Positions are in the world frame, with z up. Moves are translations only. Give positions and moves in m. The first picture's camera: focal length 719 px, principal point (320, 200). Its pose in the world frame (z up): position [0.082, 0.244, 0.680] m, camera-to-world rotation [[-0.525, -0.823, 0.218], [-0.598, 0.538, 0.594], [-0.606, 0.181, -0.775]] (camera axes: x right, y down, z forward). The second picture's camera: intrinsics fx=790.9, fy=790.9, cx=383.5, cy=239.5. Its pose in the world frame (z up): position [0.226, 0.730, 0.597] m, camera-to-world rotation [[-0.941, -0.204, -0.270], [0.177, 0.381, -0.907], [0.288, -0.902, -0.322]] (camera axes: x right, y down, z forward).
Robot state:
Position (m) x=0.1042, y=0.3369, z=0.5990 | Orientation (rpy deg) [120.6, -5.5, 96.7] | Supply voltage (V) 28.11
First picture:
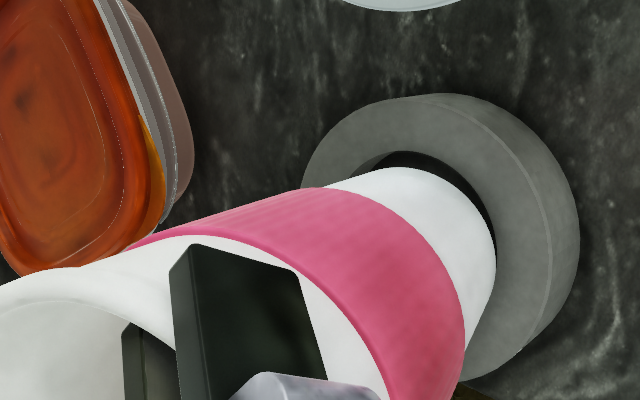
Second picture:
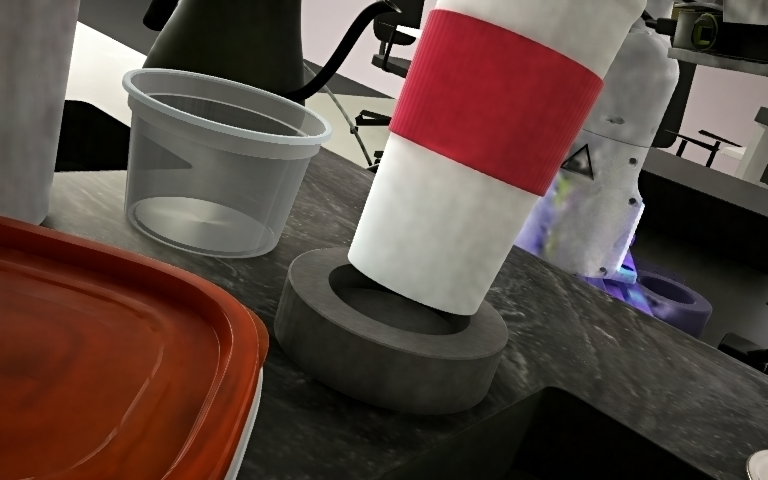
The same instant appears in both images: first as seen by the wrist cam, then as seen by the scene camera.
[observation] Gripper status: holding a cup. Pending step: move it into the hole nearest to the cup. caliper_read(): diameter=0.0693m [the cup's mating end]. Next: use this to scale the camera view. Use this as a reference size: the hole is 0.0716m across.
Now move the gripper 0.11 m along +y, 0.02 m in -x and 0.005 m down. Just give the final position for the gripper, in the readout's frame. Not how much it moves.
x=0.0842, y=0.4469, z=0.5940

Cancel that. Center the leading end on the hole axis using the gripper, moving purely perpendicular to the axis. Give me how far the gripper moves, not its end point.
x=0.0037, y=0.0008, z=0.0000

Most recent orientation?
[120.6, -5.5, 96.7]
